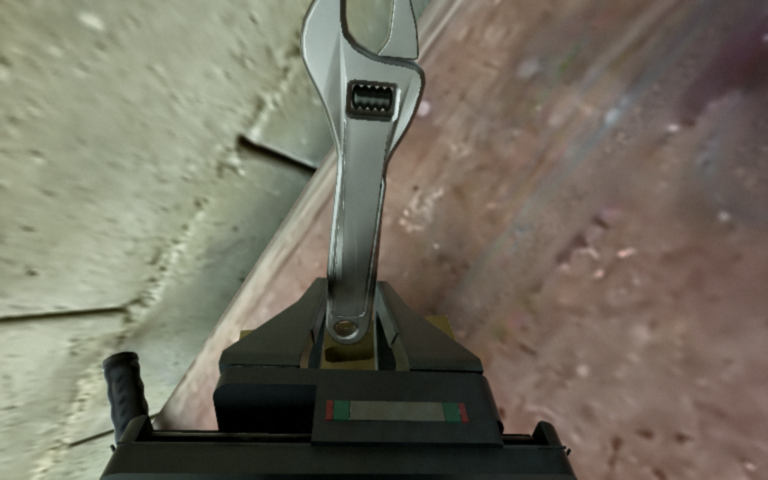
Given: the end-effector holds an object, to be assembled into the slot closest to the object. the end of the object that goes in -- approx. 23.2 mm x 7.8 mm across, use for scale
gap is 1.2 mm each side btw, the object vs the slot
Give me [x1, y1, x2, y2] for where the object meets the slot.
[240, 180, 450, 390]
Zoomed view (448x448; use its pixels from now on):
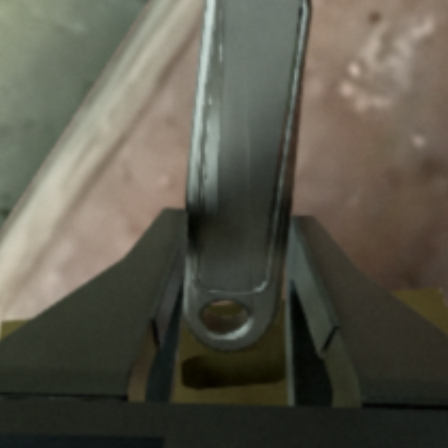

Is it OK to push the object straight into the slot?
No. Tilt the object's tail end 4 degrees to the left, pivoting on its leading end. Twist it 5 degrees anticlockwise, as seen from its tail end. Move the object 2 mm to the right and 5 mm nearer to the camera. Then slide it straight in.

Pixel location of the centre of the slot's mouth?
[235, 369]

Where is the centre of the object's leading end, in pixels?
[226, 345]

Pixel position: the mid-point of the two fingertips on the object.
[237, 236]

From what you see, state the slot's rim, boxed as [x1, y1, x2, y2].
[180, 349, 290, 389]

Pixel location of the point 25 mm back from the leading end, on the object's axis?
[233, 267]

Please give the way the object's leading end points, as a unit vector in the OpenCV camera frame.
[-0.12, 0.84, 0.53]

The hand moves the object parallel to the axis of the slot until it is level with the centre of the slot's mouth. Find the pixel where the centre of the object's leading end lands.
[226, 352]

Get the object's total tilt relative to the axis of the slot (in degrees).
4
